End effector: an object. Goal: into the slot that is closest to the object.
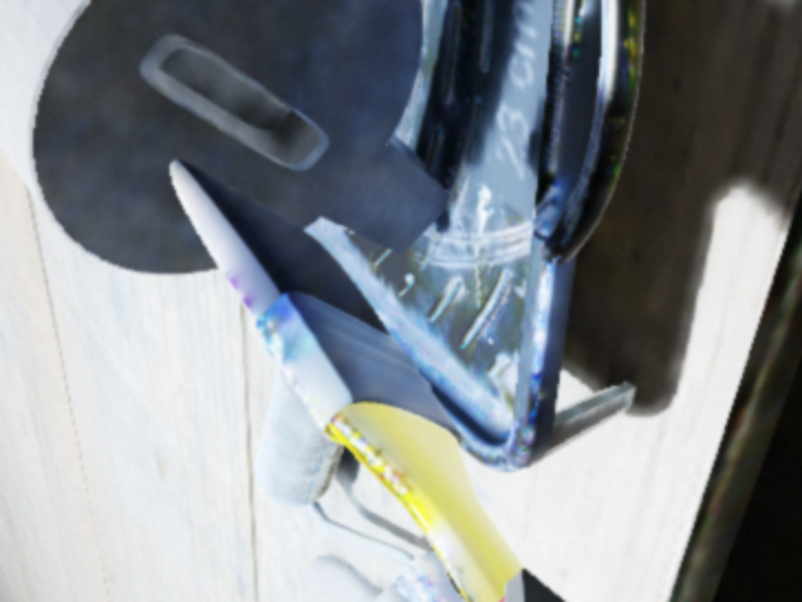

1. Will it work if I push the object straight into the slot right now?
Not yet. Tilt the object's back end 4 deg right, pivoting on its leading end. Shift the object 13 mm right and 7 mm towards the camera. Then push it straight in.
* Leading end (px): [245, 205]
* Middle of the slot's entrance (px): [243, 109]
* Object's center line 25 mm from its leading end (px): [299, 286]
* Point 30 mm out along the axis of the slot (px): [315, 198]
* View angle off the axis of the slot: 48 deg
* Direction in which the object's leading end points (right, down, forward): [-0.53, -0.77, 0.35]
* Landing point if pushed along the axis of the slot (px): [212, 162]
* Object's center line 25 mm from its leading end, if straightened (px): [305, 281]
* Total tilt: 4 deg
